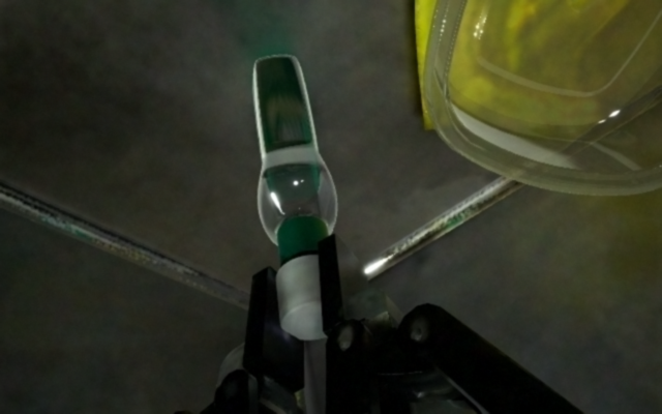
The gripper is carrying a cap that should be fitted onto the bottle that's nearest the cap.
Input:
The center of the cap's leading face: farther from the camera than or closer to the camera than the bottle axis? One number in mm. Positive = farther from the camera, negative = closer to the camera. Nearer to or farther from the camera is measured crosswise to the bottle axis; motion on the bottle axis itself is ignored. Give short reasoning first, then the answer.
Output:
Leading end at (308, 275), bottle at (307, 266)
Gap along the axis ≈ 7.1 mm
Pushed straight on, it lands at (306, 259)
Its miss has a component of 6.9 px closer to the camera
Scale that way ≈ 1.67 px/mm
Offset = 6.9 / 1.67 = 4.1 mm
So: -4.1
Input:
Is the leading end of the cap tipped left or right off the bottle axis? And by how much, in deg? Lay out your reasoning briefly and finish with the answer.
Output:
Leading end at (308, 275)
10 mm back along its center line: (312, 299)
If it were straight, that would be at (312, 300)
The difference has a component of 0.1 px right
At about 3.01 px/mm, that's 0.1 / 3.01 = 0.0 mm
Its rear end leans asin(0.0 / 10) = 0° that way
So: 0°
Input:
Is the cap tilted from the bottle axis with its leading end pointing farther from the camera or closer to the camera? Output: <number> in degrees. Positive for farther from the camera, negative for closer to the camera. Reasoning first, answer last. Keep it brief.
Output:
If it were straight, the cap would be seen about 54° from end-on
It's seen about 53° from end-on
Its rear end leans 54 - 53 = 1° closer to the camera, so its leading end points farther from the camera
So: 1
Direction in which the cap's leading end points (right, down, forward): [-0.17, -0.69, 0.71]
